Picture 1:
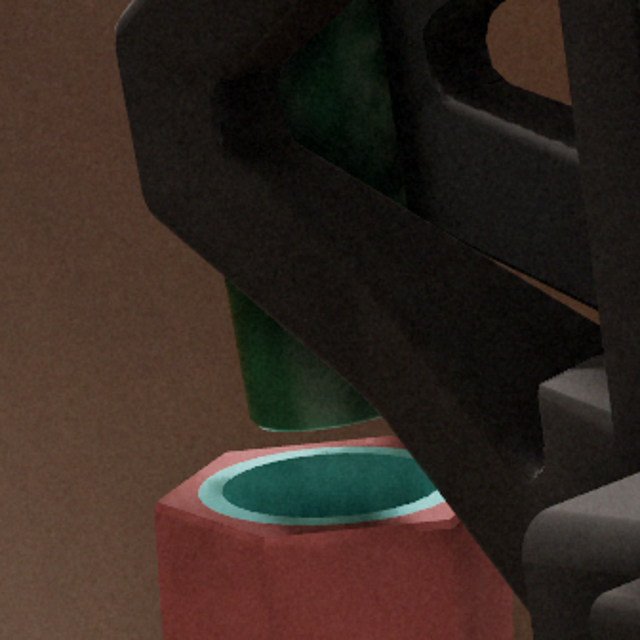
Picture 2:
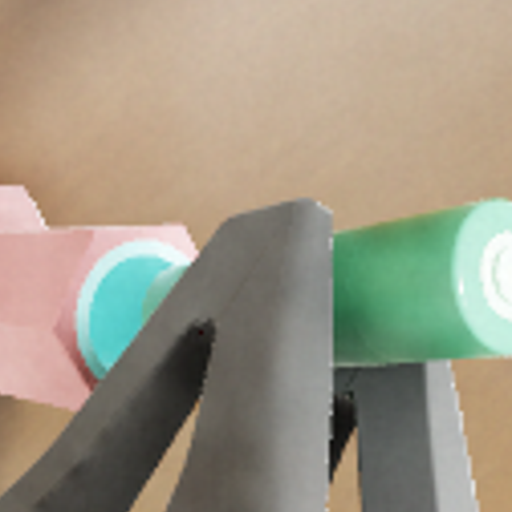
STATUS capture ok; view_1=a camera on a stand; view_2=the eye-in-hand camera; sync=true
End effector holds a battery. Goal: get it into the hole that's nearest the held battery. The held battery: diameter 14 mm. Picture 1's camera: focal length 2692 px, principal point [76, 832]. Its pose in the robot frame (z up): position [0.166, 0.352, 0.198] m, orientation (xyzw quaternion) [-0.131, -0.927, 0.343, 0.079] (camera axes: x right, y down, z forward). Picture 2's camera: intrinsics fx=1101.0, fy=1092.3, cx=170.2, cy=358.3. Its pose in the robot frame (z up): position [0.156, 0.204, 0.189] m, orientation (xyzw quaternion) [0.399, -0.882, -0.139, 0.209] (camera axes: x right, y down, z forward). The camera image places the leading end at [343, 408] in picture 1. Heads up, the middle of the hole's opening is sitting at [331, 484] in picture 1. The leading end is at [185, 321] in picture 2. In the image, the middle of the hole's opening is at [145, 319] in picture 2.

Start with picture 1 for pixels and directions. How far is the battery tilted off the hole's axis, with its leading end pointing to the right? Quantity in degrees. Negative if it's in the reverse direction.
7
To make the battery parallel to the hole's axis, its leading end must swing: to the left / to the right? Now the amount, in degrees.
Left, 7°
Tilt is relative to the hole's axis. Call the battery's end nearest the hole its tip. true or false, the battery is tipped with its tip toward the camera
true
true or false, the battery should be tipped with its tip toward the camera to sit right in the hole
false
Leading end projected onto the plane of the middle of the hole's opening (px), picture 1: [346, 474]
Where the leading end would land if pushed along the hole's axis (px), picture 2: [162, 319]
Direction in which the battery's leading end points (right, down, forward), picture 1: [0.20, 0.92, 0.33]
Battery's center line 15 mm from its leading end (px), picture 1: [309, 209]
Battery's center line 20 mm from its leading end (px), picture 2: [291, 306]
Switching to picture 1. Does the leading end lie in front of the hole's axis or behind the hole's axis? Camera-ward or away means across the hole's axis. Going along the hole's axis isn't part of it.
Behind
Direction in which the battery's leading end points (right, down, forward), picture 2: [-0.57, 0.05, 0.82]
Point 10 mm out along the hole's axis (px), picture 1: [326, 353]
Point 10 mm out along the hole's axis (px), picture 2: [191, 323]
